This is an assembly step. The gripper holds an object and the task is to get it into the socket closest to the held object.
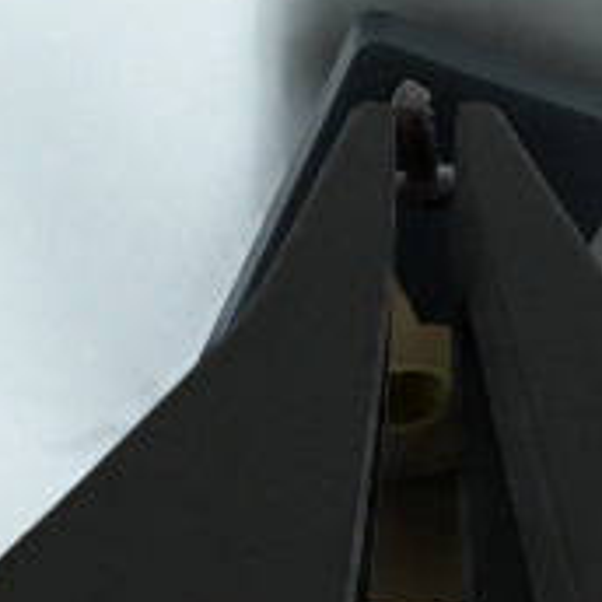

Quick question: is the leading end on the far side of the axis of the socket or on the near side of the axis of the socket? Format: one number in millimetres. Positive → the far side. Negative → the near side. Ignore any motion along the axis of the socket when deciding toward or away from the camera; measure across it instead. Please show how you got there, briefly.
Leading end at [426, 204], socket at [400, 396]
Gap along the axis ≈ 17.3 mm
Pushed straight in, it lands at [447, 362]
Its miss has a component of 27.3 px to the far side
Scale that way ≈ 6.64 px/mm
Offset = 27.3 / 6.64 = 4.1 mm
Final answer: 4.1

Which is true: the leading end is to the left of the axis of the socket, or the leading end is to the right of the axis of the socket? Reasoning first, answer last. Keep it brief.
Leading end at [426, 204], socket at [400, 396]
Gap along the axis ≈ 17.3 mm
Pushed straight in, it lands at [447, 362]
Its miss has a component of 51.0 px right
Scale that way ≈ 11.51 px/mm
Offset = 51.0 / 11.51 = 4.4 mm
Final answer: right

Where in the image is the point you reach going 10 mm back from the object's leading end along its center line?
[410, 96]

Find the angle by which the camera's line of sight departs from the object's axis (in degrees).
65

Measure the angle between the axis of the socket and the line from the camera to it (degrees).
52

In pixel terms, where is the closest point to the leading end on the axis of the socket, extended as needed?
[376, 236]

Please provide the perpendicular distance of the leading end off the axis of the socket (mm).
6.0
